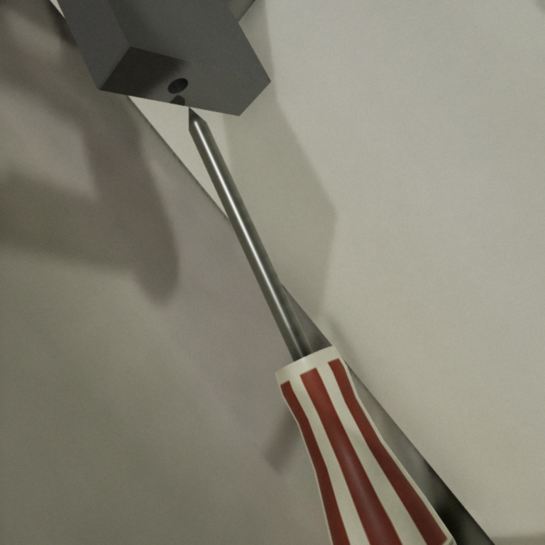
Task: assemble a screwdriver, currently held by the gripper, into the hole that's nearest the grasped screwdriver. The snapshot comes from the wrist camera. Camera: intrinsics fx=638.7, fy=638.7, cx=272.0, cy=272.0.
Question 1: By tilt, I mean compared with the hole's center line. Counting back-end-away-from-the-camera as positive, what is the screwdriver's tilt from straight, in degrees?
5 degrees

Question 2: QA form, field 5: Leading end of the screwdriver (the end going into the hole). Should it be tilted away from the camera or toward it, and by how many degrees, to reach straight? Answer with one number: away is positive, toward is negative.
5°

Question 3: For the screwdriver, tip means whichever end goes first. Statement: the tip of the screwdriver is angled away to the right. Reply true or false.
true
